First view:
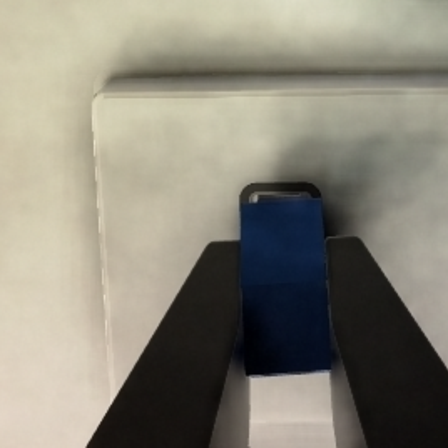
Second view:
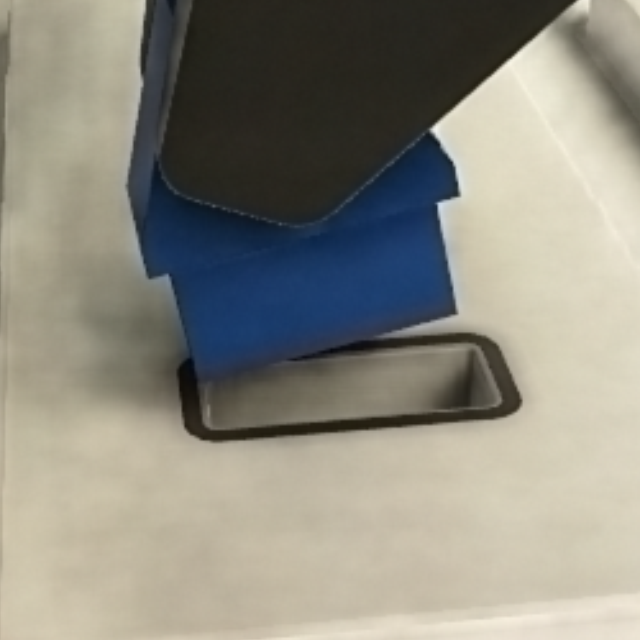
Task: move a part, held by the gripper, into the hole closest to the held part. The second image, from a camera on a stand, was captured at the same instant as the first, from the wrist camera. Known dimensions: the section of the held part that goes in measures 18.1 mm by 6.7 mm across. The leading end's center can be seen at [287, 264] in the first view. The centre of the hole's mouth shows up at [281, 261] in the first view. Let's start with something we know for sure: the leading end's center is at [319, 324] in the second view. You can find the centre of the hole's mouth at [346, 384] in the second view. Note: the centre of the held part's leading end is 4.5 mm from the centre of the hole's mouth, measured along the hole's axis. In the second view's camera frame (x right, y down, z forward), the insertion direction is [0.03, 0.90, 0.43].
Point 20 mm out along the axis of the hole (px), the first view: [277, 336]
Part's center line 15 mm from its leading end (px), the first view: [286, 297]
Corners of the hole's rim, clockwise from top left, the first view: [252, 195], [308, 194], [310, 326], [256, 326]
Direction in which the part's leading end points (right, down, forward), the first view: [-0.01, -0.03, 1.00]
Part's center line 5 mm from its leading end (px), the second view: [305, 262]
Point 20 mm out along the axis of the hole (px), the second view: [345, 122]
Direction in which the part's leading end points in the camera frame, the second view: [0.21, 0.88, 0.42]
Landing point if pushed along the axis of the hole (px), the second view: [320, 379]
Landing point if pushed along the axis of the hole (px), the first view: [287, 250]
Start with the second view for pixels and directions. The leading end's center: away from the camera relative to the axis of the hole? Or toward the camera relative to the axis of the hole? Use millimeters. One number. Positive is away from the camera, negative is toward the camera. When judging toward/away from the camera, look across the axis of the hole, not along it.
0.6
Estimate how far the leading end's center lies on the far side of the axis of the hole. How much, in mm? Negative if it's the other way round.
0.6
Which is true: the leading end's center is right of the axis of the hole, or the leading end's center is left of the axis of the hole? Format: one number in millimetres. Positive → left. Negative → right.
1.8
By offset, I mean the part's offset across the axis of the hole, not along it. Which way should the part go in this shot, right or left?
It should go right.
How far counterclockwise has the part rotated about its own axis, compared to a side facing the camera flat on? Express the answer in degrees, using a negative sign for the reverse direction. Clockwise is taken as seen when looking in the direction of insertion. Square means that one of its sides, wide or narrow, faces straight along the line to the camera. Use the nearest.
4
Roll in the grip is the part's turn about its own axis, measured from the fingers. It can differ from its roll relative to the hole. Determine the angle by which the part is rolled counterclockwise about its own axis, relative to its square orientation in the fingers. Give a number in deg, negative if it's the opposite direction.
1
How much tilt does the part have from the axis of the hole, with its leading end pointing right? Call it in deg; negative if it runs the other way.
11
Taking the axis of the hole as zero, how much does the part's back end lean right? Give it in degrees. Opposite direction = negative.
-11
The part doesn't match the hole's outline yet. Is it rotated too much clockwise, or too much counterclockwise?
It's rotated too much counterclockwise.
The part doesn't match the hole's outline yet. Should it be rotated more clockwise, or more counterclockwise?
It should be rotated more clockwise.
